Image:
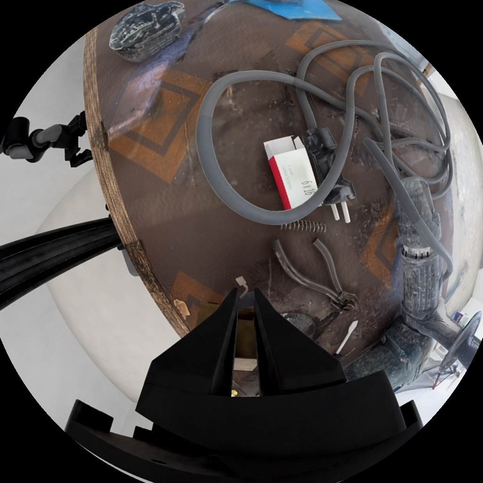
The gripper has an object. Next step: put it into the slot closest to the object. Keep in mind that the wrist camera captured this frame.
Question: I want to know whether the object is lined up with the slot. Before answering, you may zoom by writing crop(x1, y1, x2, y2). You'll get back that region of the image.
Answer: crop(190, 250, 290, 350)
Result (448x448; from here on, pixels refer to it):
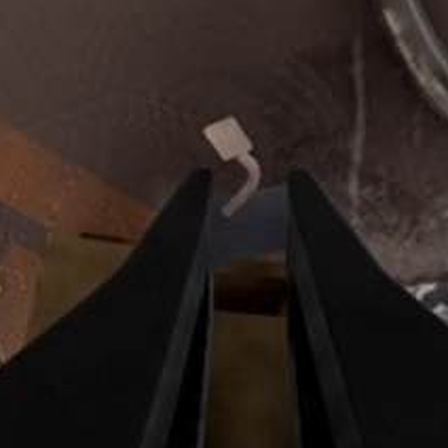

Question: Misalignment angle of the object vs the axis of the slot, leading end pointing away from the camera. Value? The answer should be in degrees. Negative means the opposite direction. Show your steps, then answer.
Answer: Leading end at x=249, y=243
20 mm back along its center line: x=245, y=164
If it were straight, that would be at x=273, y=158
The difference has a component of 11.4 px toward the camera
At about 5.84 px/mm, that's 11.4 / 5.84 = 2.0 mm
Its rear end leans asin(2.0 / 20) = 6° that way, so its leading end points away from the camera
Answer: 6

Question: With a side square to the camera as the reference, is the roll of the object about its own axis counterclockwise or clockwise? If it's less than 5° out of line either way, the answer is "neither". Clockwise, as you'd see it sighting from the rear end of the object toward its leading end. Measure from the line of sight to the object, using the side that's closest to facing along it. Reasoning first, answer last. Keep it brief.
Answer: Across its leading end, its midline runs from x=208, y=251 to x=290, y=235
Square to the camera, that would run from x=207, y=245 to x=291, y=241
So it's rolled about 10° counterclockwise
Answer: counterclockwise

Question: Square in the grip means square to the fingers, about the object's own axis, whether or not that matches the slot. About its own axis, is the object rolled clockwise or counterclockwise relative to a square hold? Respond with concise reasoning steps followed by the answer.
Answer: Across its leading end, its midline runs from x=208, y=251 to x=290, y=235
Square in the fingers, that would run from x=207, y=244 to x=291, y=242
So it's rolled about 12° counterclockwise
Answer: counterclockwise

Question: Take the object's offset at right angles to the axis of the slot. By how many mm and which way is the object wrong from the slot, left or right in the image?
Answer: 1.7 mm left

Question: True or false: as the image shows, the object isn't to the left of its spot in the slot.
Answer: False

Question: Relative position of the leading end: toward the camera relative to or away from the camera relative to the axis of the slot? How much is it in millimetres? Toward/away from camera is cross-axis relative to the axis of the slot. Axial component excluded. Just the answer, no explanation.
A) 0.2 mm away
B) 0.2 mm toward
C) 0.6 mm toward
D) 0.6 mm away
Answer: C

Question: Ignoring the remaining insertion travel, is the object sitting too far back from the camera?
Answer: No.

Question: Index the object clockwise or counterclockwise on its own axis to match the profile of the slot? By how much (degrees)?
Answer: clockwise, 14°

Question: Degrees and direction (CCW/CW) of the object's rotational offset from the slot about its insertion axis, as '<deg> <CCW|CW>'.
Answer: 14 CCW

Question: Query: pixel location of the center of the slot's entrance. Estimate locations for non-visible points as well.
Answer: x=246, y=294

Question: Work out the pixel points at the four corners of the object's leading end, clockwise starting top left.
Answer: x=205, y=237, x=286, y=221, x=294, y=249, x=211, y=265

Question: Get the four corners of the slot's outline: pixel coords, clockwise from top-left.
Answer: x=201, y=269, x=292, y=278, x=292, y=317, x=198, y=309

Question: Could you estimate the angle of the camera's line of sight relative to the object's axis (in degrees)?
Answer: 31°

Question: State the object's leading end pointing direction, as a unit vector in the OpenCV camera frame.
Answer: [0.04, 0.78, 0.63]

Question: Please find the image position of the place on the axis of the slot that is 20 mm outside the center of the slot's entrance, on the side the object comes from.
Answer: x=267, y=224

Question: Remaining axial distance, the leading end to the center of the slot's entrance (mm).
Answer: 15.2 mm

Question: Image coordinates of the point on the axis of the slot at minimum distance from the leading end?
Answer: x=261, y=243

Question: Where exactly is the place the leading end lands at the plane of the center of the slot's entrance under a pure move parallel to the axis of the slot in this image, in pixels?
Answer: x=235, y=294

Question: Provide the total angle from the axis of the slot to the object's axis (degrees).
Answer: 11°
